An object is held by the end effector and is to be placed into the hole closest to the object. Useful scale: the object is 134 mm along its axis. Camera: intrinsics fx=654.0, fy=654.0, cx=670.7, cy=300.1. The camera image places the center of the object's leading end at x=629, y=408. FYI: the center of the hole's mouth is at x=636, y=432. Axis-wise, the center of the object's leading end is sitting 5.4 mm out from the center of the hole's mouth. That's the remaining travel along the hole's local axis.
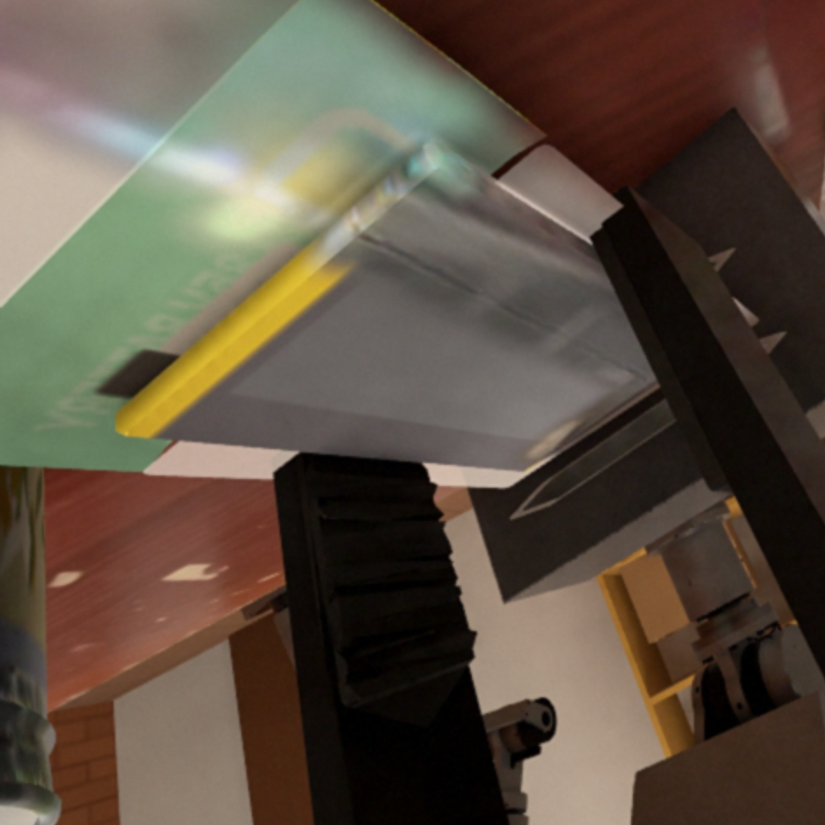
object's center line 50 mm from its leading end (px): x=491, y=370
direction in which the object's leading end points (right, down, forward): [0.47, 0.28, 0.83]
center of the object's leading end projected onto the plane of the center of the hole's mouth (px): x=640, y=410
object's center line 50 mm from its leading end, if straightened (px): x=486, y=392
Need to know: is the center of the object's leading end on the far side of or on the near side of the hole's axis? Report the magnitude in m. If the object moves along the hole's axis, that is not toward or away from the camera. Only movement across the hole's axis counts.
near side, 0.0006 m
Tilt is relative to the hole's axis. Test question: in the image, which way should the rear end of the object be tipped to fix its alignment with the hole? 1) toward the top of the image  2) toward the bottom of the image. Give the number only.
2
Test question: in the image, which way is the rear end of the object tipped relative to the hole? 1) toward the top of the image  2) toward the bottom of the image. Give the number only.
1
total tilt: 5 degrees
